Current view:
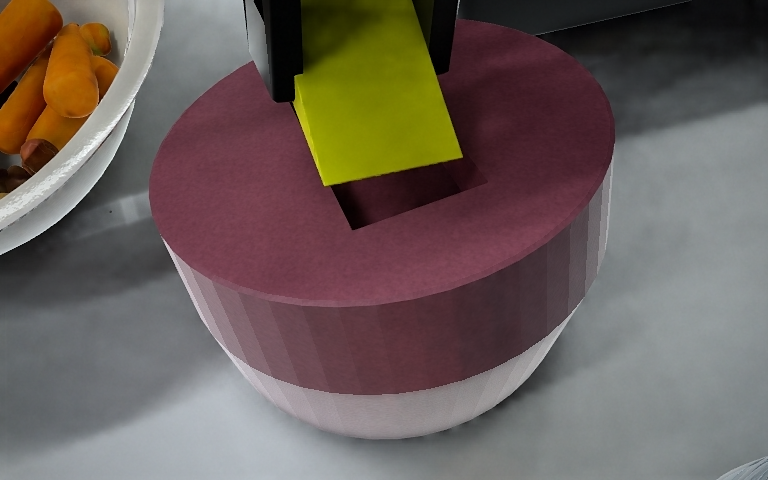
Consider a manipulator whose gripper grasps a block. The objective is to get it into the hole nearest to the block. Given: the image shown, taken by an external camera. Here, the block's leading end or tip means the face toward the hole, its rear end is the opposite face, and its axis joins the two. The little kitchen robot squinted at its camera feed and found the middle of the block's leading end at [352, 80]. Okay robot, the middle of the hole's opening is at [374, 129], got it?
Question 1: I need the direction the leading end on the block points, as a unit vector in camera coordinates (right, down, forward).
[-0.04, 0.64, 0.77]
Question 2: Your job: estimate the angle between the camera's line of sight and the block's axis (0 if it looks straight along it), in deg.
51°
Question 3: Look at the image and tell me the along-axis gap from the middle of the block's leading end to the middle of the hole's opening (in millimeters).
12.7 mm
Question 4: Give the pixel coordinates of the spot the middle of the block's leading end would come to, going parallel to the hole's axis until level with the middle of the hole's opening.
[361, 126]
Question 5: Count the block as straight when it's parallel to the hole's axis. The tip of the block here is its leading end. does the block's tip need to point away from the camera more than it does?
no
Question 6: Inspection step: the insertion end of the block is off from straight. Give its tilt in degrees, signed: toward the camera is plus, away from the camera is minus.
-8°
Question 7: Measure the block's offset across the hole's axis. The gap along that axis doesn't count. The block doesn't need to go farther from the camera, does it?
No, it doesn't.
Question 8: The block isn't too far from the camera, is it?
Yes, it is.
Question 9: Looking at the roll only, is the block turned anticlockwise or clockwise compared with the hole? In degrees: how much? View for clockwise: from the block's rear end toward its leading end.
Clockwise, 2°
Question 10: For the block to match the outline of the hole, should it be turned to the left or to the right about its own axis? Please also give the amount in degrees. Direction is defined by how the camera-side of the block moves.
Right, 2°
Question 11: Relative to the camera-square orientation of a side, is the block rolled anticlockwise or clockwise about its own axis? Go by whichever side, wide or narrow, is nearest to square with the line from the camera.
Anticlockwise
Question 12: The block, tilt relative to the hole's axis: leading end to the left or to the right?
Left
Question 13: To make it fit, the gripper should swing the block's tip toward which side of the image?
Right
